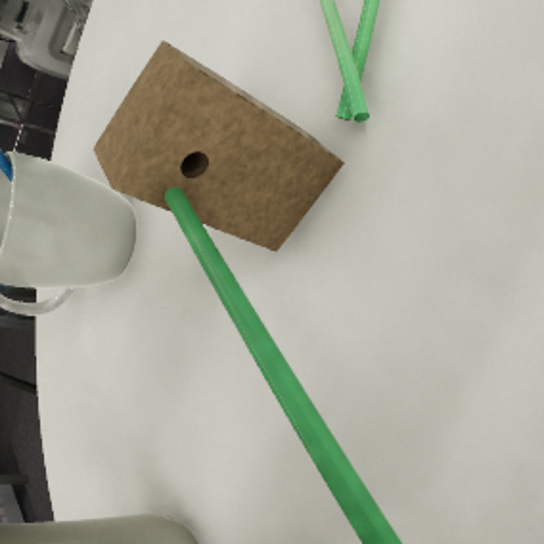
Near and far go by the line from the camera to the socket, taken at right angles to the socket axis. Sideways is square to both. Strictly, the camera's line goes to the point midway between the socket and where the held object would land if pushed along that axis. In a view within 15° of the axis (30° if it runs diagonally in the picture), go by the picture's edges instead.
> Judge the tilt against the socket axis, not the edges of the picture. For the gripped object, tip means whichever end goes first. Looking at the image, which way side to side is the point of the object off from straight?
Right
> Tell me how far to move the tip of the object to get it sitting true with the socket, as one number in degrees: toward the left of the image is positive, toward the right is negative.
2°
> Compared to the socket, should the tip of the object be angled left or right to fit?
Left.
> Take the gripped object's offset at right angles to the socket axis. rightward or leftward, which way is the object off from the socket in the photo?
leftward
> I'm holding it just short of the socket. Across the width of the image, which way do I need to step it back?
To the right.
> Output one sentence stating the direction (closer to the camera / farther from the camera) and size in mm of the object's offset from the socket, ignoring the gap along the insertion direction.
The object is 5 mm farther from the camera.
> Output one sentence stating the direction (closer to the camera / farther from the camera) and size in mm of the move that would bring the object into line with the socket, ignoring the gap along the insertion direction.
Move it 5 mm closer to the camera.
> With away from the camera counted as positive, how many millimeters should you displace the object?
-5 mm
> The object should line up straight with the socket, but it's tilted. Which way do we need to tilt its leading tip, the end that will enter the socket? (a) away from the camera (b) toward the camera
b
